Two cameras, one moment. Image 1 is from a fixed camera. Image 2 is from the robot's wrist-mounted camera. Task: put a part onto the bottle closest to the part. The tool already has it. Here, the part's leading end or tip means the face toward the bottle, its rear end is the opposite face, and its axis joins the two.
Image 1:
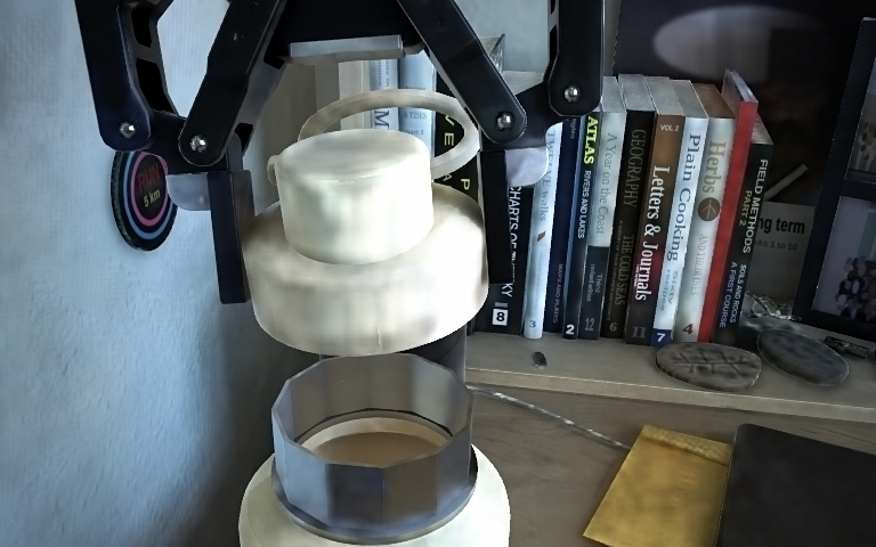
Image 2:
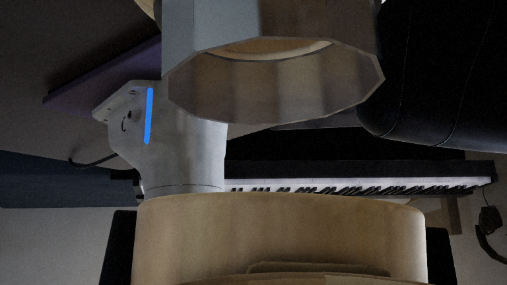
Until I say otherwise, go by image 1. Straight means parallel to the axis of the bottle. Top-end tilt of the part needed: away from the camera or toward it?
The top end needs tilting 1.6° away from the camera.
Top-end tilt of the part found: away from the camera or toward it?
The top end is tilted 1.6° toward the camera.
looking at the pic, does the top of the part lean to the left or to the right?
left
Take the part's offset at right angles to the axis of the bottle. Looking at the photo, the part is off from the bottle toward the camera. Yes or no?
No
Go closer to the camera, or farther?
Closer.
